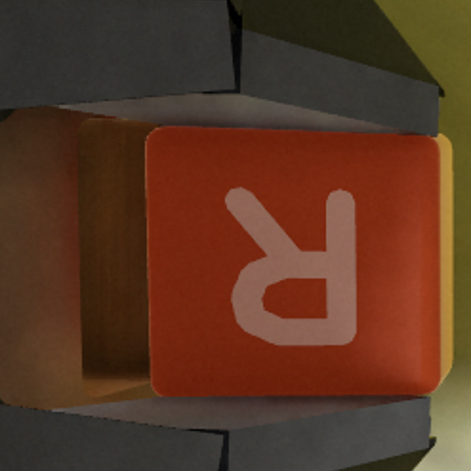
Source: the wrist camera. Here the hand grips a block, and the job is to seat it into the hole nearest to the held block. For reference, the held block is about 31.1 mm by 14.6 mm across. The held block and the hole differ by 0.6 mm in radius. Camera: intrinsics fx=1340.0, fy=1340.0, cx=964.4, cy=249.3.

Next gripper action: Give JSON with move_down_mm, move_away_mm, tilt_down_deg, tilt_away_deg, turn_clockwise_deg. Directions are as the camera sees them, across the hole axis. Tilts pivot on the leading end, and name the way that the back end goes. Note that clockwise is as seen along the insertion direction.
{"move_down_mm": -0.3, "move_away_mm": 3.3, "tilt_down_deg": 1, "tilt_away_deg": -15, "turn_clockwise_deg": 2}
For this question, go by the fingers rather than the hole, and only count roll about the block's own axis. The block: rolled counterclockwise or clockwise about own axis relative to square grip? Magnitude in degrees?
7.1° counterclockwise
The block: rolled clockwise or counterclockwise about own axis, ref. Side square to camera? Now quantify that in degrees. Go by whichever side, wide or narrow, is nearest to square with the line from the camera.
6.7° counterclockwise
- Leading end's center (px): (163, 258)
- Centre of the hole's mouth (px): (124, 255)
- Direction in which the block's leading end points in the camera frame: [-0.97, -0.01, -0.24]
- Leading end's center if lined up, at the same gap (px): (180, 256)
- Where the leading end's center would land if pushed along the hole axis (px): (105, 256)
